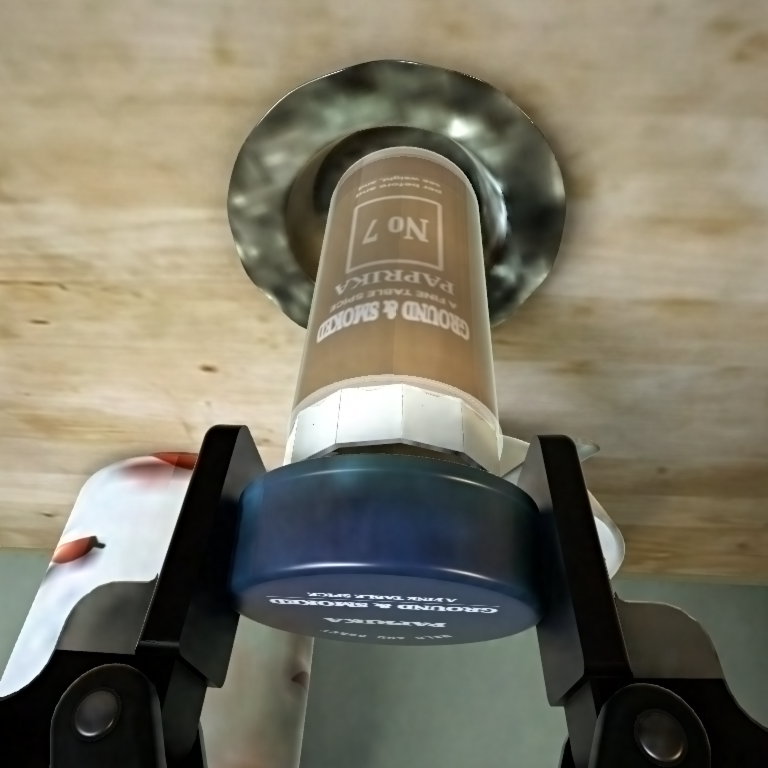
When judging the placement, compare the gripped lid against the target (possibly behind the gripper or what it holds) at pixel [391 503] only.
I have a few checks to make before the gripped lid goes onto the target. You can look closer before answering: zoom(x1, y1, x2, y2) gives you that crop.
zoom(190, 270, 650, 730)
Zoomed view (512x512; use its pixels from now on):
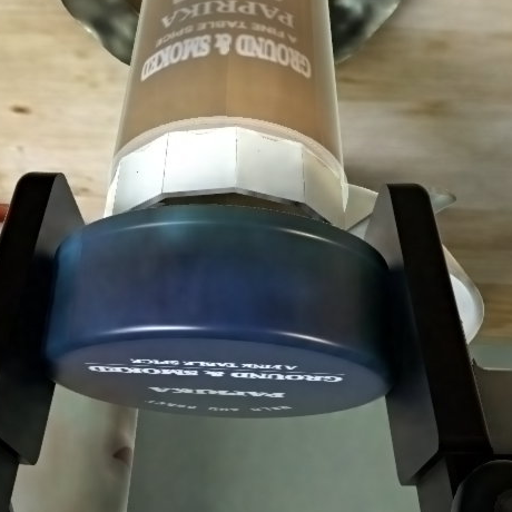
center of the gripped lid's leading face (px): [220, 278]
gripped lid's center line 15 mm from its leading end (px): [216, 377]
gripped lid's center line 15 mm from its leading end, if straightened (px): [217, 373]
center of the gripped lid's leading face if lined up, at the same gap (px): [222, 314]
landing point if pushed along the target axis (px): [222, 222]

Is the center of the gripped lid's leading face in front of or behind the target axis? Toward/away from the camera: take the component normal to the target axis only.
in front

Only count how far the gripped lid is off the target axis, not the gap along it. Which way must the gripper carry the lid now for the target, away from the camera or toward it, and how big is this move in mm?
Away from the camera, 12.7 mm.

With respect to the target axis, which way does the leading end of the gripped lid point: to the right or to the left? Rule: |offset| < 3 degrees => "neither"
neither

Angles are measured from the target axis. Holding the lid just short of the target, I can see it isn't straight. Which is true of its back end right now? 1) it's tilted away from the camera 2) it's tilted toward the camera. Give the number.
1

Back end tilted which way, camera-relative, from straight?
Away from the camera.
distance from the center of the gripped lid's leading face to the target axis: 12.7 mm
